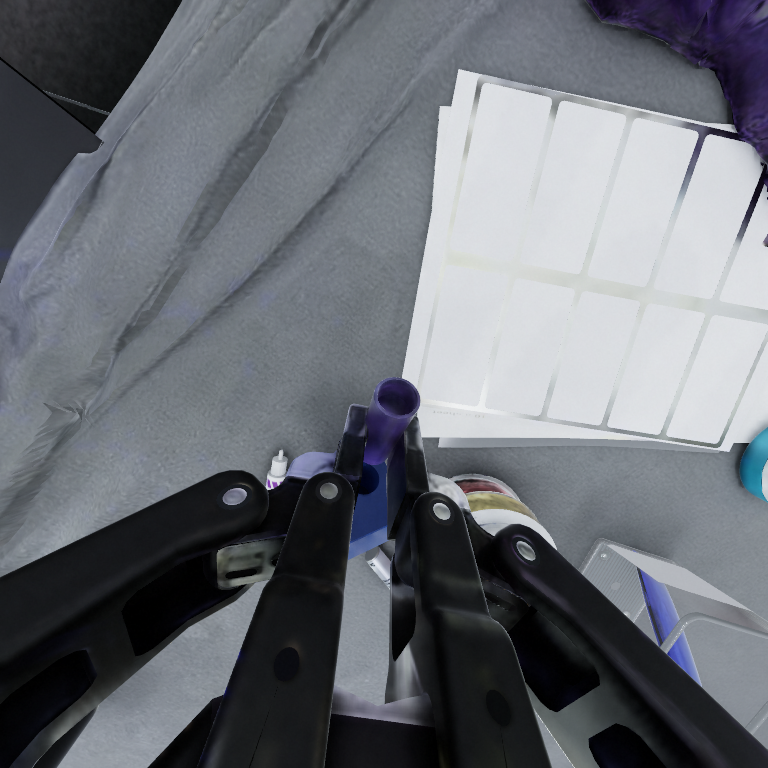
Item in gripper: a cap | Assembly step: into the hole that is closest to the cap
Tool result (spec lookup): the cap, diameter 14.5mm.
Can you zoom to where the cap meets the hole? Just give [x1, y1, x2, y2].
[290, 340, 480, 530]
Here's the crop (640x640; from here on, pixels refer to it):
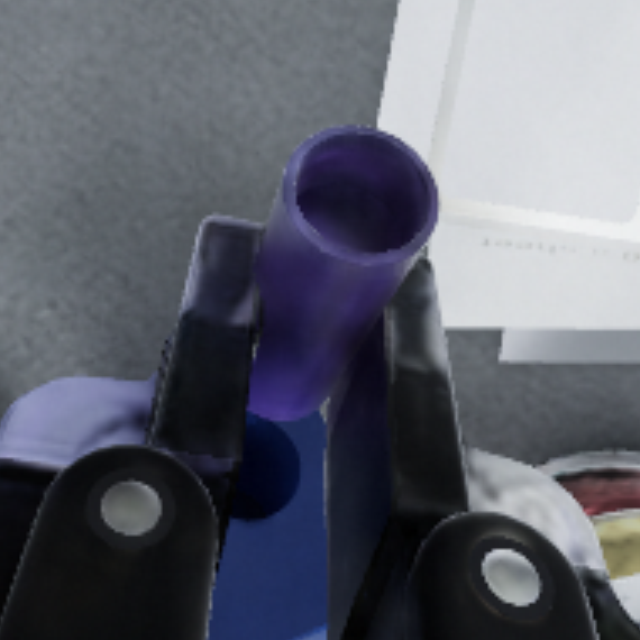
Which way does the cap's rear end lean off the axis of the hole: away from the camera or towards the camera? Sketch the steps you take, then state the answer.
Leading end at [280, 364]
30 mm back along its center line: [327, 264]
If it were straight, that would be at [330, 215]
The difference has a component of 43.6 px towards the camera
At about 7.5 px/mm, that's 43.6 / 7.5 = 5.8 mm
Its rear end leans asin(5.8 / 30) = 11° that way, so its leading end points away from the camera
So: towards
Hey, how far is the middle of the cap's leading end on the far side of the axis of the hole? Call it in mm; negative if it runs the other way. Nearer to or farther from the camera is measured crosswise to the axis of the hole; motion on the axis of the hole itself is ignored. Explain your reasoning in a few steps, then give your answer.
Leading end at [280, 364], hole at [246, 465]
Gap along the axis ≈ 33.1 mm
Pushed straight in, it lands at [242, 477]
Its miss has a component of 13.0 px towards the camera
Scale that way ≈ 6.25 px/mm
Offset = 13.0 / 6.25 = 2.1 mm
So: -2.1
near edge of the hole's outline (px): [229, 517]
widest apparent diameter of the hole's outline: 111 px
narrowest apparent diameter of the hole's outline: 104 px
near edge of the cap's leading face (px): [261, 418]
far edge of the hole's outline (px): [262, 417]
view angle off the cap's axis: 21°
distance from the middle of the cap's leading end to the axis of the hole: 2.1 mm
